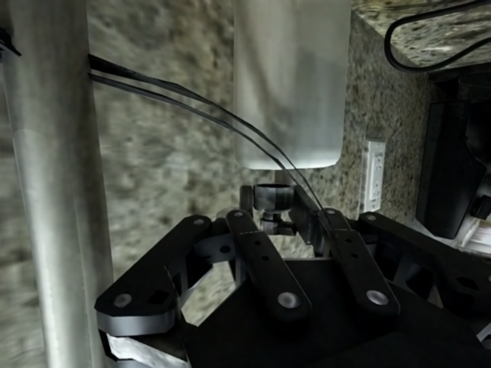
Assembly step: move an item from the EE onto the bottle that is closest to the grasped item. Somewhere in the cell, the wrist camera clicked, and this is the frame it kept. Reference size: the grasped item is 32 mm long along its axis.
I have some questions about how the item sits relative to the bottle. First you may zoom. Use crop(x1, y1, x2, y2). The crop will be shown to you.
crop(210, 160, 320, 270)
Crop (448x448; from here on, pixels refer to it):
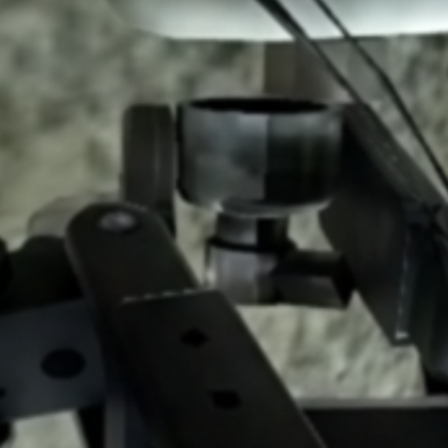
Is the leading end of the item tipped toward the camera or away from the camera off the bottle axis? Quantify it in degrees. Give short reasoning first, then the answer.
Leading end at [258, 101]
30 mm back along its center line: [248, 291]
If it were straight, that would be at [251, 291]
The difference has a component of 0.3 px toward the camera
At about 2.0 px/mm, that's 0.3 / 2.0 = 0.2 mm
Its rear end leans asin(0.2 / 30) = 0° that way
=> 0°
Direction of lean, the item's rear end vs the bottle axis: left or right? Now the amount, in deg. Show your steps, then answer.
Leading end at [258, 101]
30 mm back along its center line: [248, 291]
If it were straight, that would be at [251, 291]
The difference has a component of 3.0 px left
At about 6.41 px/mm, that's 3.0 / 6.41 = 0.5 mm
Its rear end leans asin(0.5 / 30) = 1° that way, so its leading end points right
=> Left, 1°
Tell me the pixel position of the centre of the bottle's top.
[326, 93]
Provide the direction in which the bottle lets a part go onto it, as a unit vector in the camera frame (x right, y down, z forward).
[0.02, -0.99, -0.13]
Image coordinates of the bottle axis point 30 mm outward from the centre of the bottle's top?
[317, 281]
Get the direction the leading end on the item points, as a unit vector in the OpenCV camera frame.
[0.04, -0.99, -0.13]
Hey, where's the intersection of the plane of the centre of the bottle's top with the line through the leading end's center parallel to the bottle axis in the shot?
[258, 93]
